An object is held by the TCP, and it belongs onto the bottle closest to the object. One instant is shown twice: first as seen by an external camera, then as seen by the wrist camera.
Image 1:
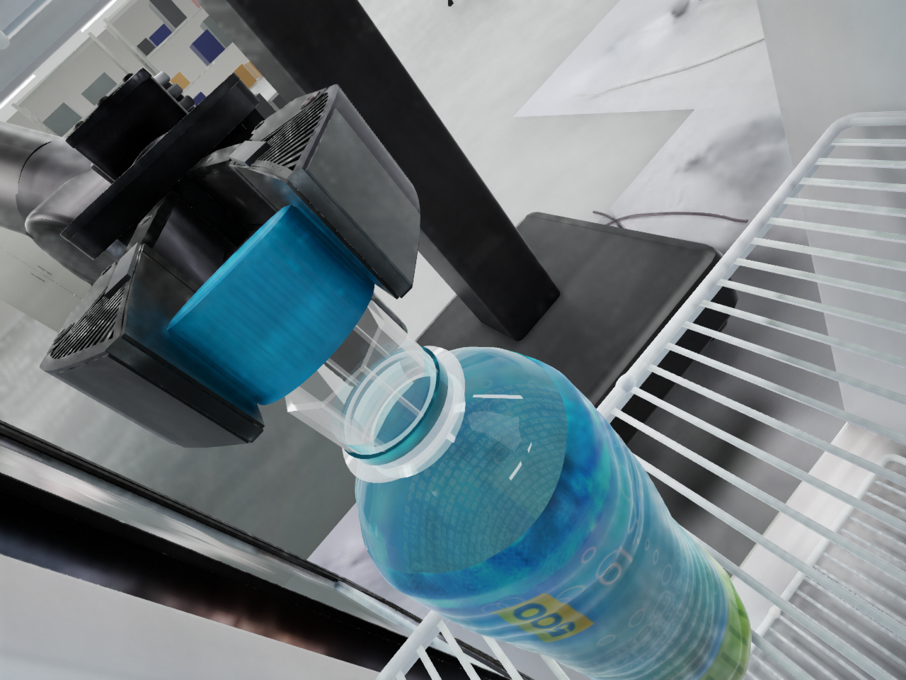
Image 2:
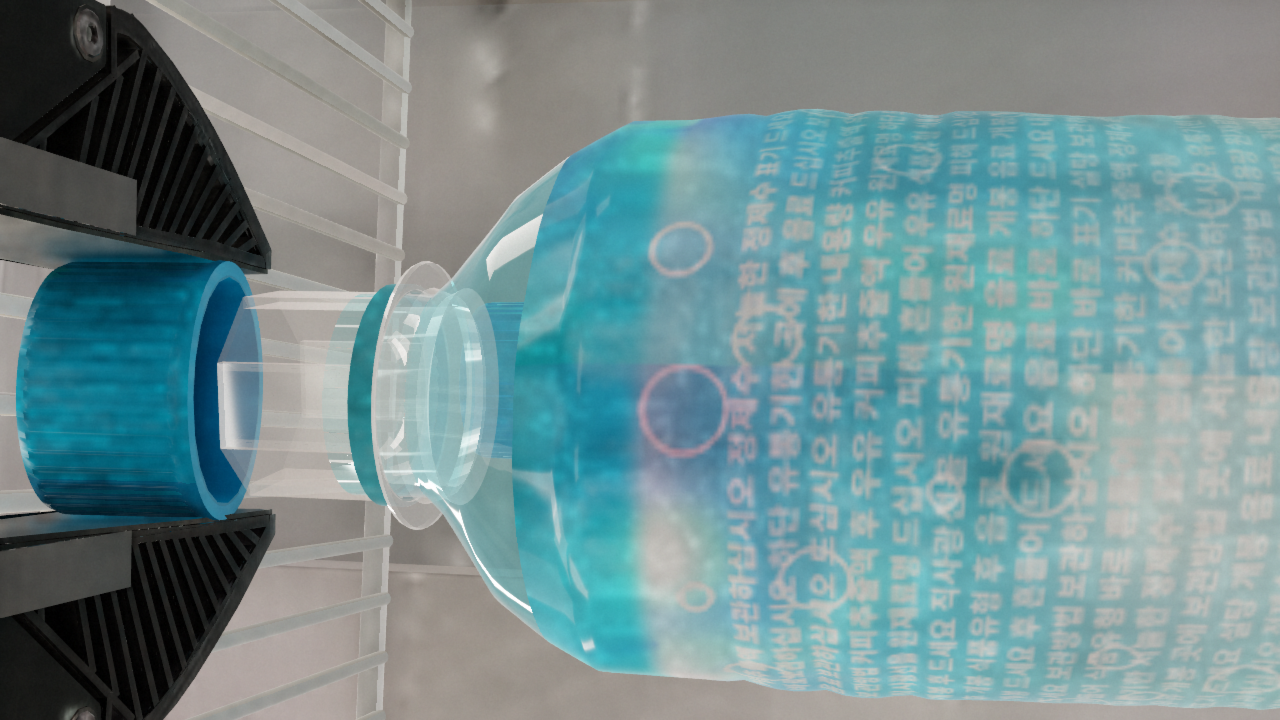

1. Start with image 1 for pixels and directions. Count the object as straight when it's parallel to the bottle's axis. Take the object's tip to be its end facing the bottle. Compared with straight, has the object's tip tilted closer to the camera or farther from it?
Closer to the camera.

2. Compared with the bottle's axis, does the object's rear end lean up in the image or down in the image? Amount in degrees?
Up, 2°

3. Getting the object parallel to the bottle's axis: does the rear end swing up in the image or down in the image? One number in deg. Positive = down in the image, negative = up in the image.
+2

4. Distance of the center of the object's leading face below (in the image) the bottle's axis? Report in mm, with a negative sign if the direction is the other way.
-0.4

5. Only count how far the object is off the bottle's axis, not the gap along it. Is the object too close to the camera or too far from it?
Too far

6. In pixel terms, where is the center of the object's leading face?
(315, 338)

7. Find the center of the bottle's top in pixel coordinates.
(331, 353)

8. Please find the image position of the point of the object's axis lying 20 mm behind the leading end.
(229, 263)

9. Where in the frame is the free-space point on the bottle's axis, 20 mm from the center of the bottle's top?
(246, 285)

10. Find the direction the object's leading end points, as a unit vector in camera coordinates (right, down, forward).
[0.63, 0.65, 0.42]

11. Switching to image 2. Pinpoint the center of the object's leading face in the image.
(229, 390)

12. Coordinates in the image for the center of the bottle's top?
(264, 391)

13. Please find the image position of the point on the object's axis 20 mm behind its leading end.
(65, 388)

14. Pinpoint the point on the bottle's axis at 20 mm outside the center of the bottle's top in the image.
(117, 387)

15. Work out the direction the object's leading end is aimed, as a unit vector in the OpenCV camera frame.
[1.00, 0.01, 0.00]

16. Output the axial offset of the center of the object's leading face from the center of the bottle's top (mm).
2.8 mm

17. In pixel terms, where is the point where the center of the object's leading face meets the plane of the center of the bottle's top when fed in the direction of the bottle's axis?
(251, 391)

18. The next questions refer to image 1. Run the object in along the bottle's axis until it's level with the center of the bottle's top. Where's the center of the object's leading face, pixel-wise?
(326, 346)
